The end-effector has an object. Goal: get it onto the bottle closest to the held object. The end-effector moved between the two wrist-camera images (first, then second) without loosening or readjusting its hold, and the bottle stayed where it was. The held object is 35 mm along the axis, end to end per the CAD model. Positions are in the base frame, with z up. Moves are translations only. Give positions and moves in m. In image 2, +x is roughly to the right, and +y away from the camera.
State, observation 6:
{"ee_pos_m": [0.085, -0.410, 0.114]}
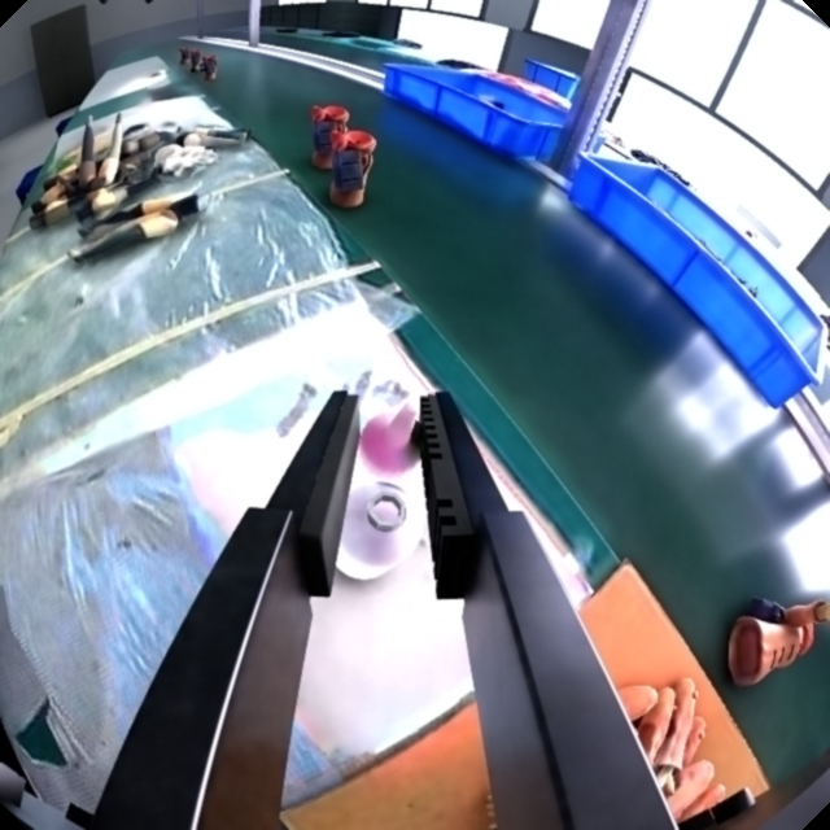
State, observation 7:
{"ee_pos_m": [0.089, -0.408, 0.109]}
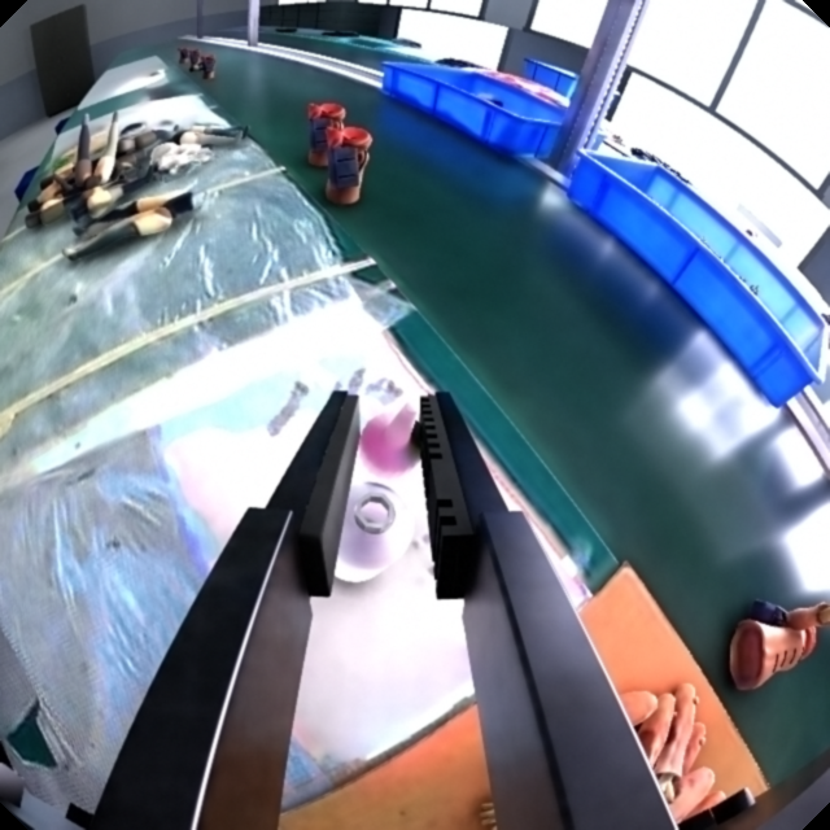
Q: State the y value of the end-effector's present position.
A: -0.408
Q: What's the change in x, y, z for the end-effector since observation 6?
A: [0.004, 0.002, -0.005]
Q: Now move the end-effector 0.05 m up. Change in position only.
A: [0.000, 0.000, 0.050]
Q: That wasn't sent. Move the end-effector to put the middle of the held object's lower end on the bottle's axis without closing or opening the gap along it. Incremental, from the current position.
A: [-0.001, -0.008, 0.000]
